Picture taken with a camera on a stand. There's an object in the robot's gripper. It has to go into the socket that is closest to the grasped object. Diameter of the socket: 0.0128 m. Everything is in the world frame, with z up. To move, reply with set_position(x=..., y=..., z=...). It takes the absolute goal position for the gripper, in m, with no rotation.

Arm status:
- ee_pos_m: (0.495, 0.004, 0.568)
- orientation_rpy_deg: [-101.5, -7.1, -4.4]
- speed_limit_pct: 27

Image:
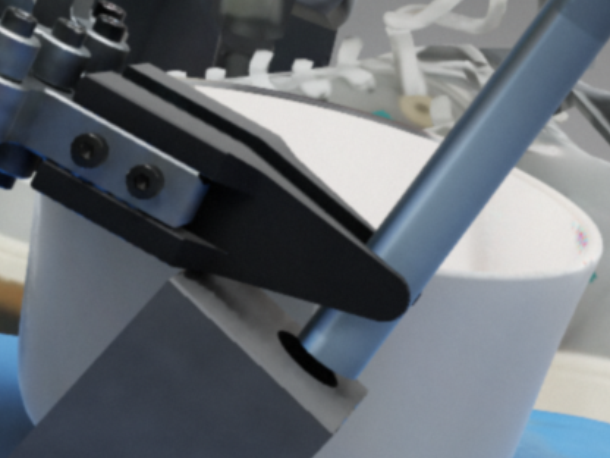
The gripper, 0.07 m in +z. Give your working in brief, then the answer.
Now at (0.495, 0.004, 0.568)
Move by (0.000, 0.000, 0.070)
x: 0.495 + 0.000 = 0.495
y: 0.004 + 0.000 = 0.004
z: 0.568 + 0.070 = 0.638
Final answer: set_position(x=0.495, y=0.004, z=0.638)
